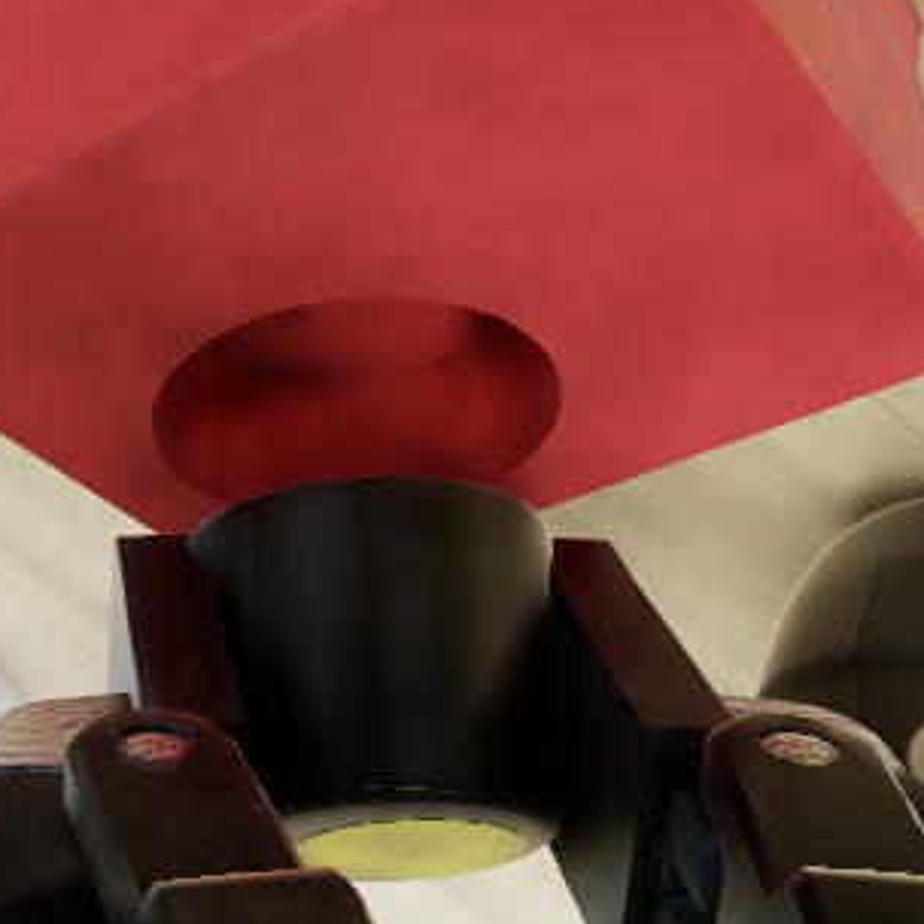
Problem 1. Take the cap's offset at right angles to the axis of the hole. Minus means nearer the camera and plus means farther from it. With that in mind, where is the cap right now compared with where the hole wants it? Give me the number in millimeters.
+8.8 mm

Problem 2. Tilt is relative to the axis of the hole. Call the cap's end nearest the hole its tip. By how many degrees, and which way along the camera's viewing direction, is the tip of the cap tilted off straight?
6° toward the camera

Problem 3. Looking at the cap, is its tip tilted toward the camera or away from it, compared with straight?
toward
